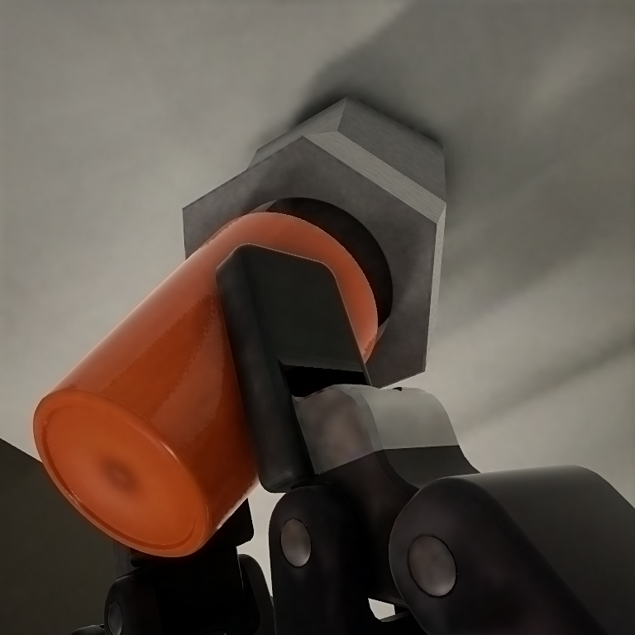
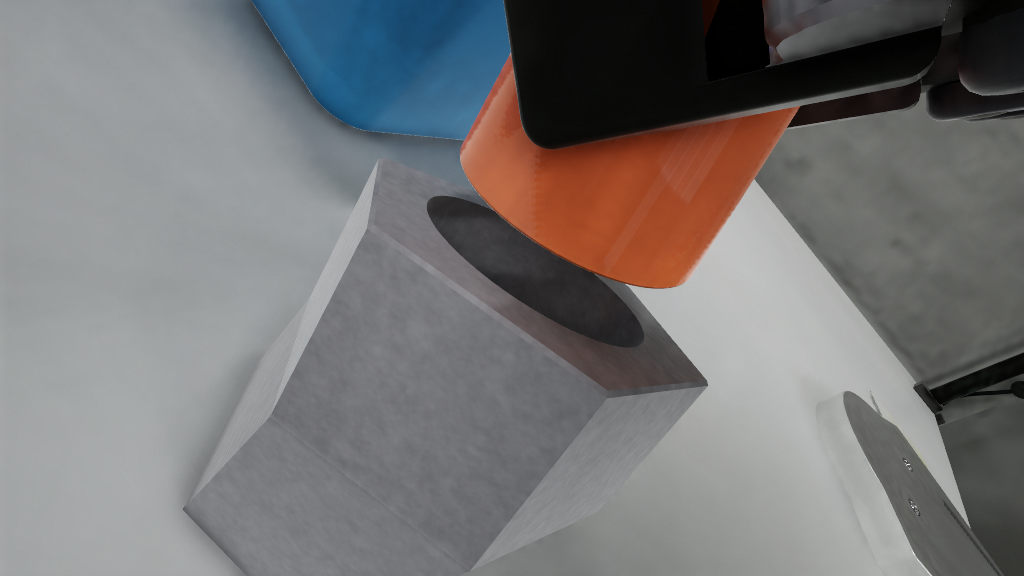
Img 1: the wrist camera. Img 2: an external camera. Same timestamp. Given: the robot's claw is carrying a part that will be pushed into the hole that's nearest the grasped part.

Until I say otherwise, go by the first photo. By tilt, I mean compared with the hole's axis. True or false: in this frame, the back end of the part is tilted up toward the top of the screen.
False
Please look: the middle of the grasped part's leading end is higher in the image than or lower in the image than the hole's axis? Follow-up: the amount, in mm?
Higher, 0.1 mm
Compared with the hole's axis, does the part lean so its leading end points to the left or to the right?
Right
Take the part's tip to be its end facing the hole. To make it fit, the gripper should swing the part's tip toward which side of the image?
Left
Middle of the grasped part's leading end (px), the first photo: (284, 305)
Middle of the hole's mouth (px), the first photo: (301, 289)
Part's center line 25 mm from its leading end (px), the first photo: (221, 371)
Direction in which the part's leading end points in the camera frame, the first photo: [0.41, -0.48, 0.78]
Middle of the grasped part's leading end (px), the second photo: (579, 203)
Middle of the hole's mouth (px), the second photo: (539, 264)
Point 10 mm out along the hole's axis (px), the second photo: (572, 214)
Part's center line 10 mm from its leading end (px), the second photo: (611, 148)
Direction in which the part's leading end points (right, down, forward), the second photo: [-0.41, 0.74, 0.53]
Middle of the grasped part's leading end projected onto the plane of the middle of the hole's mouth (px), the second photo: (539, 264)
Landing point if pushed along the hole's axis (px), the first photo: (301, 289)
